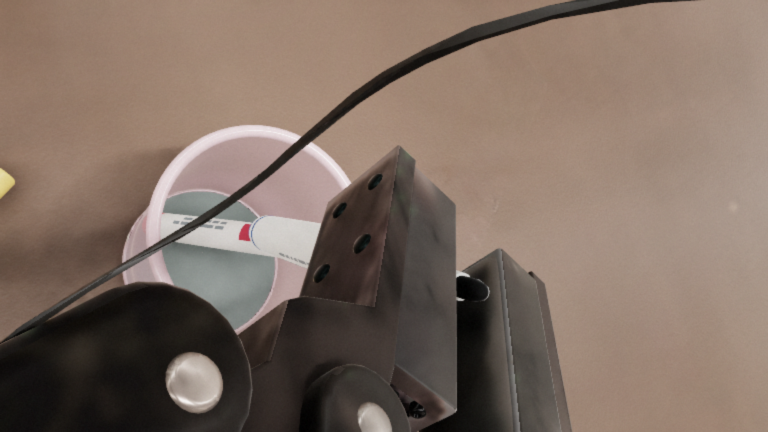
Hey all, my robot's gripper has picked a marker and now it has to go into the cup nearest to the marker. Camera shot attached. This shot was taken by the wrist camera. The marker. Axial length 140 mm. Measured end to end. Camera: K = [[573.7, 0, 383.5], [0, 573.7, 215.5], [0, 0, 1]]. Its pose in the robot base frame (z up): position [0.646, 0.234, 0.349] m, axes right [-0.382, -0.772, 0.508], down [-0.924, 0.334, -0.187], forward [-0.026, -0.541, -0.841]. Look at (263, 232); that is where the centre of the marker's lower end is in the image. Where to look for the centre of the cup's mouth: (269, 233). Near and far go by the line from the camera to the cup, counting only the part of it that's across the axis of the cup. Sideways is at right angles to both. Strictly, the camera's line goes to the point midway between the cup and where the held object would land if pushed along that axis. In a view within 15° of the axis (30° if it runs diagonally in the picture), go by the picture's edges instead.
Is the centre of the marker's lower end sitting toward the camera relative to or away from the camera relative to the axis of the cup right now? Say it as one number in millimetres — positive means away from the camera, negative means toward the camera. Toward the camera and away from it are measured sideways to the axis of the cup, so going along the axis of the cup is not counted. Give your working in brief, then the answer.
Leading end at (263, 232), cup at (269, 233)
Gap along the axis ≈ 1.4 mm
Pushed straight in, it lands at (261, 232)
Its miss has a component of 6.6 px toward the camera
Scale that way ≈ 2.45 px/mm
Offset = 6.6 / 2.45 = 2.7 mm
Final answer: -2.7
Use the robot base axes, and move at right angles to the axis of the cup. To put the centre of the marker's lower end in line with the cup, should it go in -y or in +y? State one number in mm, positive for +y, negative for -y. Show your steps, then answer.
Move down in the image ≈ 1.7 mm, along [-1.00, -0.07, 0.00]
Move away from the camera ≈ 2.7 mm, along [0.07, -1.00, 0.00]
y: 1.7 × -0.07 + 2.7 × -1.0 = -2.8 mm
Final answer: -2.8
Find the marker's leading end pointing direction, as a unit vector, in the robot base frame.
[0.19, -0.15, -0.97]
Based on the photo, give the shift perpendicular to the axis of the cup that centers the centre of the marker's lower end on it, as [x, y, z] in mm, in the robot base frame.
[-1.5, -2.8, 0.0]
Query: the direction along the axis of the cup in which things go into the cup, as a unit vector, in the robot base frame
[0.00, 0.00, -1.00]
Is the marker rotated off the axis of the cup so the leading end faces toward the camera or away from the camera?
away
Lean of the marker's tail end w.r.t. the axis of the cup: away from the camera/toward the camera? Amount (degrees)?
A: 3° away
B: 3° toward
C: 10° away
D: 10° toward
D
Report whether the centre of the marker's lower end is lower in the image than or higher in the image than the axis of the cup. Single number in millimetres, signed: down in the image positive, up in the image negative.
-1.7
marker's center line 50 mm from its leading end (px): (305, 243)
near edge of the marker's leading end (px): (249, 238)
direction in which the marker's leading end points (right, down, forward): [-0.45, -0.05, 0.89]
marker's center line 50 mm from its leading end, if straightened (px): (316, 205)
